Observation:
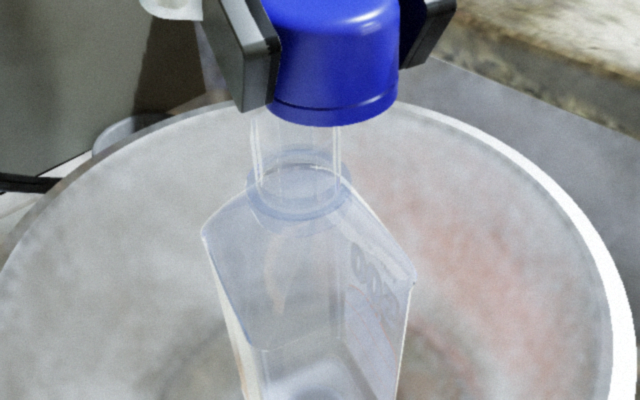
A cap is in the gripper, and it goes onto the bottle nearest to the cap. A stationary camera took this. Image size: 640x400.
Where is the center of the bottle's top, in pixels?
(295, 126)
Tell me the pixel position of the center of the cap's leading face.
(329, 90)
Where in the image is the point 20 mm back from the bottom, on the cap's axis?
(325, 5)
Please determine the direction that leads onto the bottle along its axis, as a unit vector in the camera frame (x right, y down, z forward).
[0.03, 0.73, 0.68]
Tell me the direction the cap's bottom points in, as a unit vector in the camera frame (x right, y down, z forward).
[0.06, 0.76, 0.64]
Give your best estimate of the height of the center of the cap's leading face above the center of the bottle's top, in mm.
18 mm
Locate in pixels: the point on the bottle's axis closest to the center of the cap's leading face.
(290, 66)
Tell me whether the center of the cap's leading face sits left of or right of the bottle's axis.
Right
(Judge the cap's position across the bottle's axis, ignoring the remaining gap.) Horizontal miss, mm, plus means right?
9 mm
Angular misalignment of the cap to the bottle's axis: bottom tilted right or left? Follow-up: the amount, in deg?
Right, 1°
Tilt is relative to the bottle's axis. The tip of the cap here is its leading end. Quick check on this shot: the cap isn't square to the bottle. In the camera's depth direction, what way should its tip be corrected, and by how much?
Away from the camera, 3°
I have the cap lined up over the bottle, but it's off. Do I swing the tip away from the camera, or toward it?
Away from the camera.
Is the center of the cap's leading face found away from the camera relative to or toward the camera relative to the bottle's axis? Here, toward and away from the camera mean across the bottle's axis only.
Toward
